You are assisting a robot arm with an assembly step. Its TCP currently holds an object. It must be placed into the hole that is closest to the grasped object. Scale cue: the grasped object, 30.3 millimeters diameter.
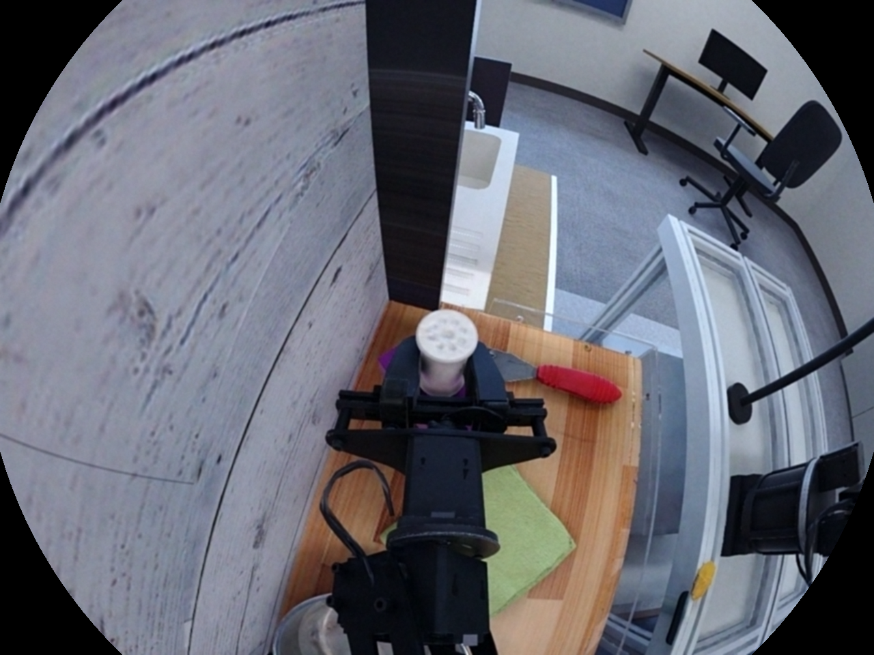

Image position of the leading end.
[441, 375]
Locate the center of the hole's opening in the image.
[441, 373]
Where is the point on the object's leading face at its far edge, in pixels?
[445, 354]
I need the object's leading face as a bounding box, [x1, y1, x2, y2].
[416, 354, 465, 398]
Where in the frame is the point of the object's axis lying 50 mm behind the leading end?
[447, 334]
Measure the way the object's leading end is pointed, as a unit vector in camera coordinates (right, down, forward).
[-0.05, 0.53, 0.85]
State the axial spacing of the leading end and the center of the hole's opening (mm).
2.9 mm
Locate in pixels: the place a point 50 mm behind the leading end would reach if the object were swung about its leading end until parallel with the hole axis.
[448, 341]
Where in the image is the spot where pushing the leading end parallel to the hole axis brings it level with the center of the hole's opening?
[440, 377]
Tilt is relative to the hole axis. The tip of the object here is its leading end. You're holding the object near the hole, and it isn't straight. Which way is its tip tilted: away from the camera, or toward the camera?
toward
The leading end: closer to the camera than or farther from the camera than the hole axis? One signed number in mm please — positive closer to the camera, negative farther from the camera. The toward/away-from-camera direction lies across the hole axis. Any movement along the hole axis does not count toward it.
+2.3
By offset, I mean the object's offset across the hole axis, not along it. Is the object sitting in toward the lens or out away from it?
in
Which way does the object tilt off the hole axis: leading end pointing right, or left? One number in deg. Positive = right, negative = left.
+1.6
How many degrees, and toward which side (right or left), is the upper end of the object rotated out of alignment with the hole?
1.6° to the left
